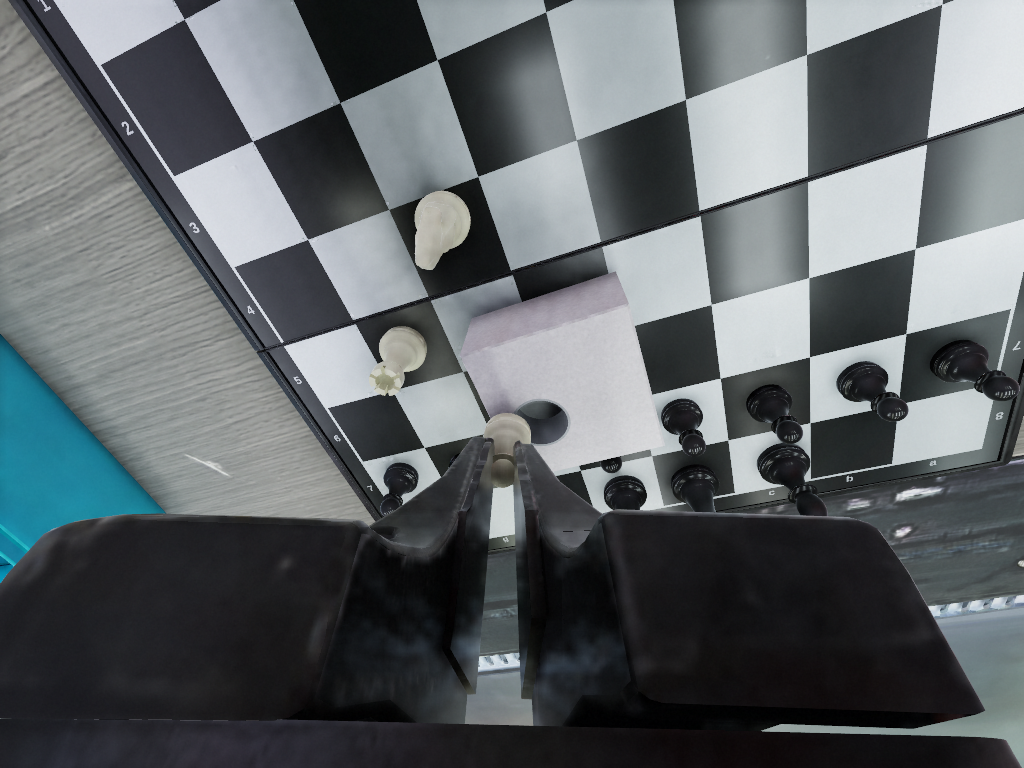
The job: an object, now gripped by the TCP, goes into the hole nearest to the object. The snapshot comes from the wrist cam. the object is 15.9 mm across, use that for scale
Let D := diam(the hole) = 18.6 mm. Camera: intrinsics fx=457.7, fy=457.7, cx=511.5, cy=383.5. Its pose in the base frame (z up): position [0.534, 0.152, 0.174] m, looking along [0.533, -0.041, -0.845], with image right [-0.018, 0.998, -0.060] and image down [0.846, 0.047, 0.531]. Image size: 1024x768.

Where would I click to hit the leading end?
(508, 430)

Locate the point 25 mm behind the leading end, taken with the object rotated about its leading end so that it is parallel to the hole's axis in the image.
(502, 482)

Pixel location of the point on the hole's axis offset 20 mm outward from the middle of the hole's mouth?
(540, 462)

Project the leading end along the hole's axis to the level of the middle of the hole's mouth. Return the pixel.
(508, 425)

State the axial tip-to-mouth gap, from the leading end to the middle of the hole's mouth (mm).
2.9 mm

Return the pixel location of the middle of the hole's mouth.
(540, 423)

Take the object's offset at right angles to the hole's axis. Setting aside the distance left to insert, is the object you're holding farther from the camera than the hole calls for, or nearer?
Farther

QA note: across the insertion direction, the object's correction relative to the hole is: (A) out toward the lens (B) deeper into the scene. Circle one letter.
A

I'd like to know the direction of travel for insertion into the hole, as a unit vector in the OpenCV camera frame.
[0.06, -0.53, 0.85]

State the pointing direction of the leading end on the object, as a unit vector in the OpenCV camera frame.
[0.07, -0.55, 0.83]

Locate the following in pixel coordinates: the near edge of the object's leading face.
(508, 412)

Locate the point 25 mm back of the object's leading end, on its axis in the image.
(501, 483)

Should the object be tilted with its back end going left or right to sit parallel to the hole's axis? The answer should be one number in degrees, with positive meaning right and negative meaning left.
1

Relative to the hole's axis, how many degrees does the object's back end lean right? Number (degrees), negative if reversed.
-1

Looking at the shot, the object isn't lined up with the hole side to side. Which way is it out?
Left

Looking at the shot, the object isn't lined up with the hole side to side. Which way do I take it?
Right

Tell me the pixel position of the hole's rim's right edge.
(568, 424)

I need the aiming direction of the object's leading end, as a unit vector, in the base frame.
[-0.02, 0.01, -1.00]

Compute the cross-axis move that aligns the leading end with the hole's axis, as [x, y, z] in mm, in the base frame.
[-1.6, 11.0, 0.0]

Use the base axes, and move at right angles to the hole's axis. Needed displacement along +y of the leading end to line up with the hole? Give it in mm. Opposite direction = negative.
11.0
